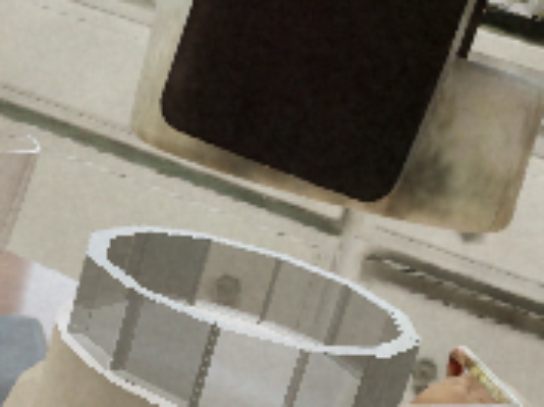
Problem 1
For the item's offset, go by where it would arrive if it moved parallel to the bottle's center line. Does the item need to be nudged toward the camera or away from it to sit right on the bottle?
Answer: Toward it
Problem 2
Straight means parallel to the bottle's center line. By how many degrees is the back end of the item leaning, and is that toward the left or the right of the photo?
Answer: 2°, toward the left.
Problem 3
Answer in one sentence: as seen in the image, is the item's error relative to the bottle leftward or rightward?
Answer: Its error is rightward.
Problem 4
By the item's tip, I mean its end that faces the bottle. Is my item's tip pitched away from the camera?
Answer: No.
